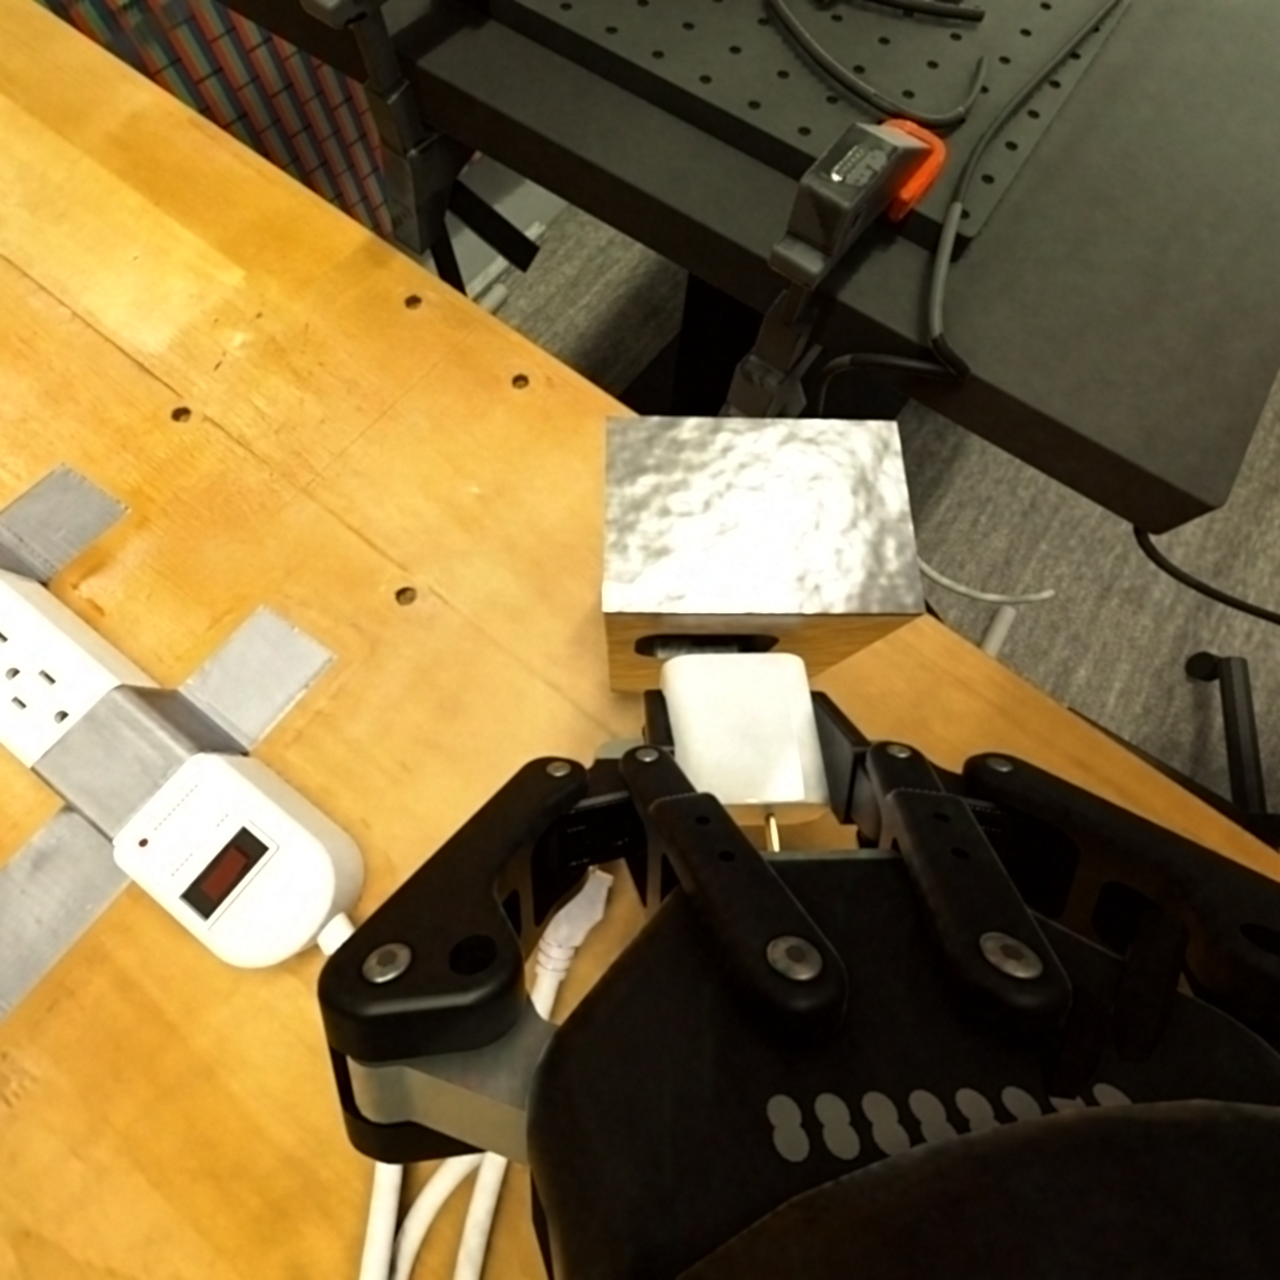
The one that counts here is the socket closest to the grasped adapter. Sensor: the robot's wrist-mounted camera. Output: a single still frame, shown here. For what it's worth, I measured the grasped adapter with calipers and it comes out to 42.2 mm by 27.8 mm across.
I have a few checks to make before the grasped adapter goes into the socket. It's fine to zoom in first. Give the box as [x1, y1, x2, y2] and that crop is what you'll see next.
[550, 630, 860, 940]
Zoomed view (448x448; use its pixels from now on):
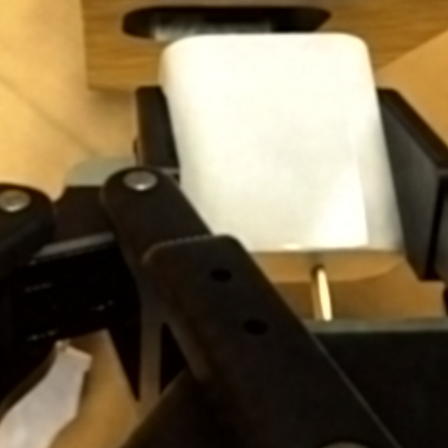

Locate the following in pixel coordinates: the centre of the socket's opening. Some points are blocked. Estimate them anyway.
(223,24)

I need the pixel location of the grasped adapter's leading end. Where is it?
(259,64)

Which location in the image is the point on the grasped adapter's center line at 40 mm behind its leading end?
(281,258)

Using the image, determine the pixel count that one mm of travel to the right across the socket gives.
4.7

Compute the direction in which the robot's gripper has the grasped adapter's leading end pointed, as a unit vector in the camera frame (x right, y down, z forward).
[-0.02, -0.87, 0.49]

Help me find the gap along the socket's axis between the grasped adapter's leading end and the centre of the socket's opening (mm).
9.1 mm

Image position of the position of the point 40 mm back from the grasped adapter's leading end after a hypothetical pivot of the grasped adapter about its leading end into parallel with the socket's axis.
(269,262)

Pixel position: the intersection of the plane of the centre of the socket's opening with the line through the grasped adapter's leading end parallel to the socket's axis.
(257,22)

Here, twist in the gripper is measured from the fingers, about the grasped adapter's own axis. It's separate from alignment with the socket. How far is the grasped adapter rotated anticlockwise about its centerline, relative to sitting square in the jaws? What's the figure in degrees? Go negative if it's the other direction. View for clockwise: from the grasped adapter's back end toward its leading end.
1

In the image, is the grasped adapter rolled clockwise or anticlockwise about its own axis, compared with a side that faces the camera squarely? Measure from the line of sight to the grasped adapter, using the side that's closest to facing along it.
clockwise

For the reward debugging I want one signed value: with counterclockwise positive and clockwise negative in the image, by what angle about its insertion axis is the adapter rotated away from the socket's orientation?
2°

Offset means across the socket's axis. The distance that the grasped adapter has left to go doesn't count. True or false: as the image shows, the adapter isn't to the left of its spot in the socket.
True

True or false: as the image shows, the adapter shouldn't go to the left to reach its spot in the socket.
False

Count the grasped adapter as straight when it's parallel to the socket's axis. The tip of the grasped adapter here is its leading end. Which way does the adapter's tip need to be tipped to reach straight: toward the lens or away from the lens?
Toward the lens, by 14°.

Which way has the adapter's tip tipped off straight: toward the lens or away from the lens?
Away from the lens, by 14°.

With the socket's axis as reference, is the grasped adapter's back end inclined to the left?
no

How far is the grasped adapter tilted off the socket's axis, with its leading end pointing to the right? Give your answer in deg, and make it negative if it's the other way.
-3
